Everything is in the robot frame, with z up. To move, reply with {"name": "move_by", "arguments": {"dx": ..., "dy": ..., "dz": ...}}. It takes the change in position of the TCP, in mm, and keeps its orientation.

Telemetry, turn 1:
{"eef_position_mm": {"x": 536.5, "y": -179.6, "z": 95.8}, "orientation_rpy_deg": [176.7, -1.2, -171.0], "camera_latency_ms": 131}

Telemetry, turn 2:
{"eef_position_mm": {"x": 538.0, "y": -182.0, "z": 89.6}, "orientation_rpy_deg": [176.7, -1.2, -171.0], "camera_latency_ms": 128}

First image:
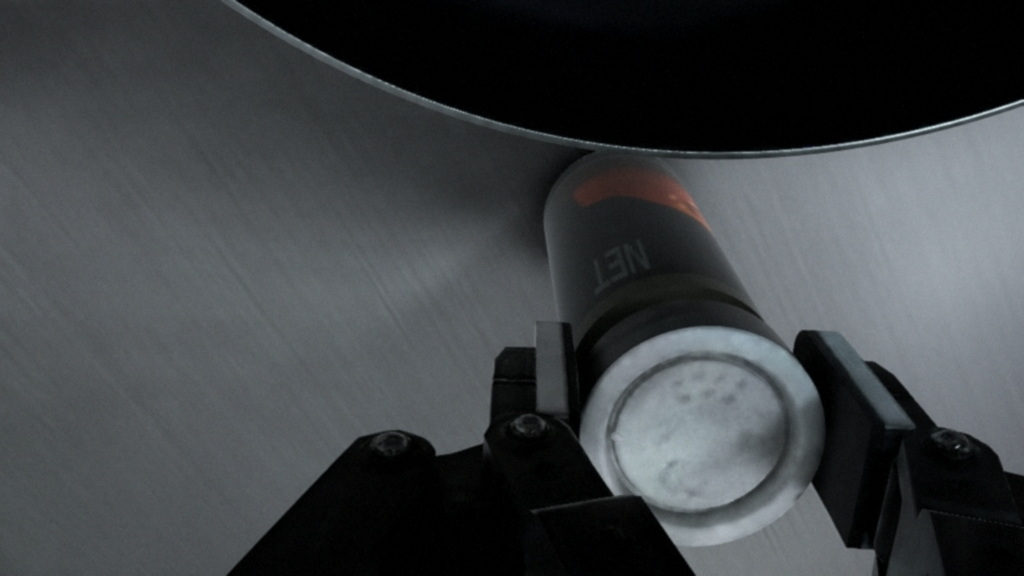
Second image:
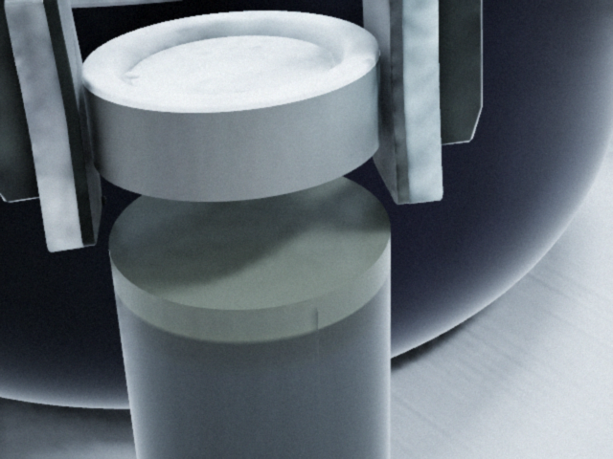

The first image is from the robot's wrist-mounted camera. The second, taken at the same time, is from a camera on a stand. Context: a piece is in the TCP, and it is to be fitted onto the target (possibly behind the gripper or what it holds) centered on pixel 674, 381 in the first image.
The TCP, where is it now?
{"x": 538.0, "y": -182.0, "z": 89.6}

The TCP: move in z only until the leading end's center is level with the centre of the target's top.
{"name": "move_by", "arguments": {"dx": 0.0, "dy": 0.0, "dz": -12.9}}
